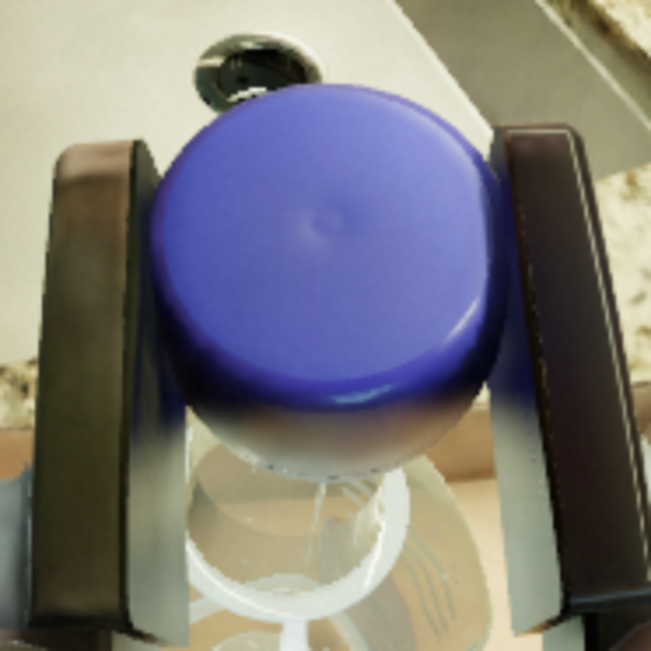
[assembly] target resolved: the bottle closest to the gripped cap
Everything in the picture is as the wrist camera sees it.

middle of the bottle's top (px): (289, 442)
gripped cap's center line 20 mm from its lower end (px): (328, 233)
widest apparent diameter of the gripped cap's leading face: 312 px
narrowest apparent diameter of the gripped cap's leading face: 286 px
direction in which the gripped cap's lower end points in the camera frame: [0.01, 0.57, 0.82]
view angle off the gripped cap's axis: 22°
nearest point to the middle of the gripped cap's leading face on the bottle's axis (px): (300, 331)
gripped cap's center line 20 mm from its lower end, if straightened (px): (350, 195)

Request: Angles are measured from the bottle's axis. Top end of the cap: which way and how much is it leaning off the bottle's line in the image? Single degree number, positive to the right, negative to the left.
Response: -4°

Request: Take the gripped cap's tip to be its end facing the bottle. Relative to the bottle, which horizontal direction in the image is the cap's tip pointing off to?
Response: Right

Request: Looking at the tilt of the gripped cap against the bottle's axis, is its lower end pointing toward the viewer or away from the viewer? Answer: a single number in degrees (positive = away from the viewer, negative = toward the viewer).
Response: 11

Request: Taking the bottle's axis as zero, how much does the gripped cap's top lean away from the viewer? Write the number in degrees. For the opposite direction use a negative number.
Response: -11
